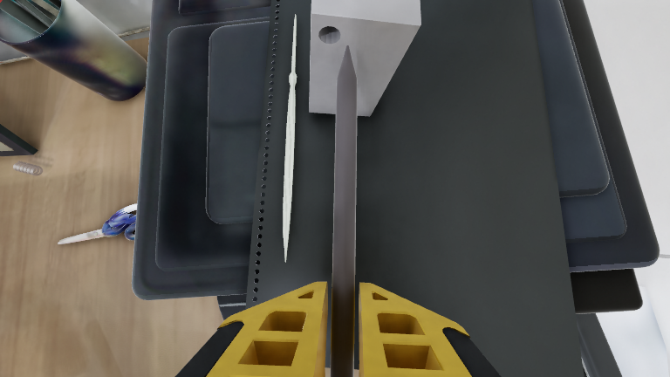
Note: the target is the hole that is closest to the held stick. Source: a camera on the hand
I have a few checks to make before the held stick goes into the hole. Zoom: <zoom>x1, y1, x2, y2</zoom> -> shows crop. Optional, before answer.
<zoom>300, 0, 440, 140</zoom>
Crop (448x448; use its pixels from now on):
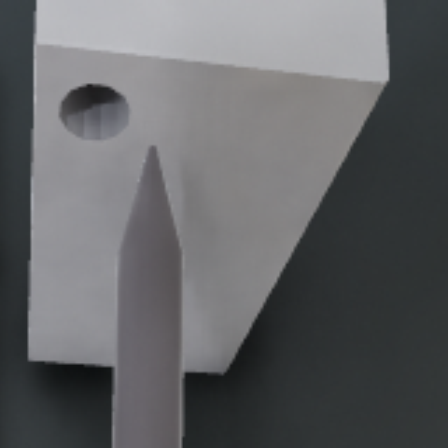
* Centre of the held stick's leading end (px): (152, 146)
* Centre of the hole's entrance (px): (94, 113)
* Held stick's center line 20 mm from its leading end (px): (149, 298)
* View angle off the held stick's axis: 54°
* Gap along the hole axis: 11.4 mm
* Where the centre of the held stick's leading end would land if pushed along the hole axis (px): (152, 67)
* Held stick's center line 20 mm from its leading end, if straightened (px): (151, 292)
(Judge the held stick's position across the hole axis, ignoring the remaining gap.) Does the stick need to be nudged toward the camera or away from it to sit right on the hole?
Away from it
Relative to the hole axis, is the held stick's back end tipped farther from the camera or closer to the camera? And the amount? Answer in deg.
4° farther
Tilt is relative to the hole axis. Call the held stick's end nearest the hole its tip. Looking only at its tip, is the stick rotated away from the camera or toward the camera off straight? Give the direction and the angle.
Toward the camera, 4°
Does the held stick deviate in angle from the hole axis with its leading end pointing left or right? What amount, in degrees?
0°
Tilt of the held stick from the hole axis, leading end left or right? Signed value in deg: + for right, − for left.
0
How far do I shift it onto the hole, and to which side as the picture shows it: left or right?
7.6 mm to the left
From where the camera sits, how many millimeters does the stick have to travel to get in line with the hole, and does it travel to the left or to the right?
7.6 mm, to the left
